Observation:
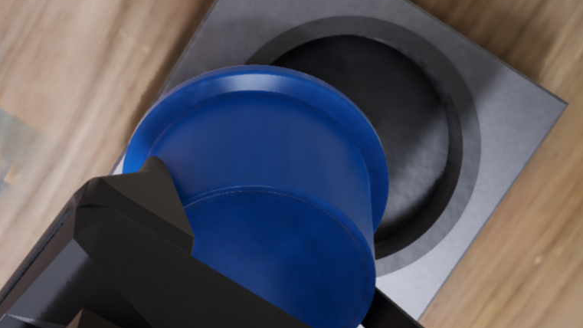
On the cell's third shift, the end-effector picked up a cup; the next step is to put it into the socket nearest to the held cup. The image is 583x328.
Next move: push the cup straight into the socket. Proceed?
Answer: Not yet. Tilt the cup's rear end 22° toward the top of the picture, pivoting on its leading end. Move the cup 32.9 mm to the right and 5.2 mm toward the top of the picture. Then guide it straight in.
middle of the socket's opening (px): [346, 152]
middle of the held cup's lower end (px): [254, 184]
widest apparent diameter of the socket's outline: 234 px
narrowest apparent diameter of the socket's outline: 227 px
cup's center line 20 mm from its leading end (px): [253, 223]
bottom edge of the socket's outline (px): [344, 264]
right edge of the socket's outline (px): [462, 152]
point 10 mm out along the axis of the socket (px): [350, 156]
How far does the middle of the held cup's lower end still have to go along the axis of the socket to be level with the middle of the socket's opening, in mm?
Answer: Unclear from nearly end-on: about 26 to 51 mm. A side view would settle it.
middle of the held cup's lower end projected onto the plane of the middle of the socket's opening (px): [253, 166]
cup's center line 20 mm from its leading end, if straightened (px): [255, 199]
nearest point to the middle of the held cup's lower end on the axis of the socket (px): [360, 167]
